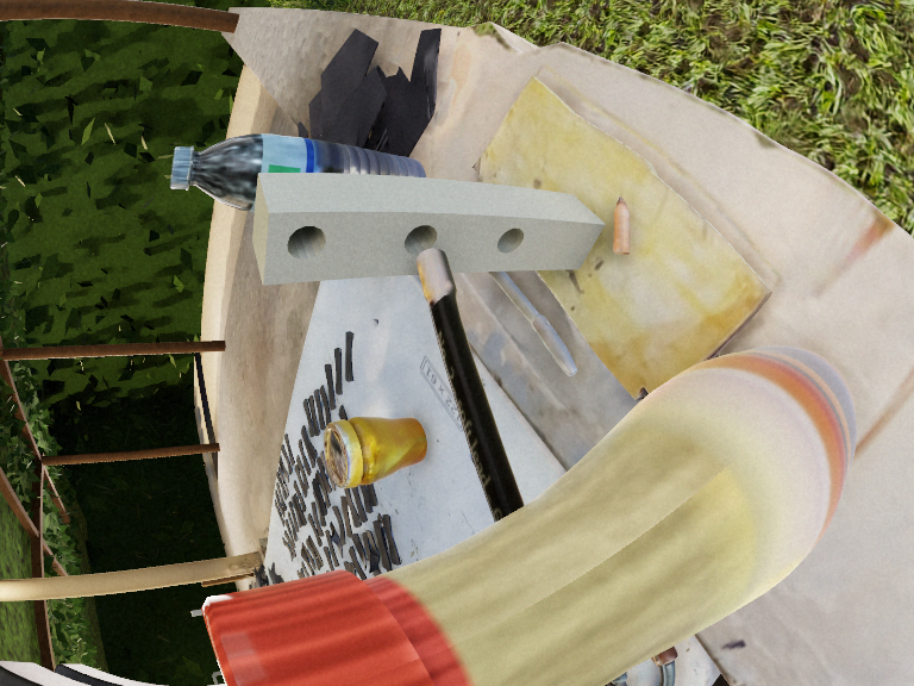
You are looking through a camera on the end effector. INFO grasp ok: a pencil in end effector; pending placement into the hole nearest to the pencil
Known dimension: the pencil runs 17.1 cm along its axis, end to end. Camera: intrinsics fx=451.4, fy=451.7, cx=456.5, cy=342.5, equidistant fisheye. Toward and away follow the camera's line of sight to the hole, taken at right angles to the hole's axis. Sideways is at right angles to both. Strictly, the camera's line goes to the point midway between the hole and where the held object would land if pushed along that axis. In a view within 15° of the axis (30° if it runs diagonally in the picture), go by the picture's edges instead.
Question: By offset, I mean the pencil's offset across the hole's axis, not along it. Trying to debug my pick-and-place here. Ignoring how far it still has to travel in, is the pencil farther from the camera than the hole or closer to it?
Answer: Farther

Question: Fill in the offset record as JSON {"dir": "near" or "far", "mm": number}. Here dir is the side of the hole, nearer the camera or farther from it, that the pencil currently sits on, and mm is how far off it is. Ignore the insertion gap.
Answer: {"dir": "far", "mm": 2}

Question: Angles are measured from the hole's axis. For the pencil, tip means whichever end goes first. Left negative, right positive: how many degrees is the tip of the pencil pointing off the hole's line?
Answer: 12.0°

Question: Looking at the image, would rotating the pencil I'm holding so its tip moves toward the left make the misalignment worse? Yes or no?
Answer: No

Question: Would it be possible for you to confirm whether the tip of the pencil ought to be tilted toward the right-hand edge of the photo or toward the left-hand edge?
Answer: It ought to be tilted toward the left-hand edge.
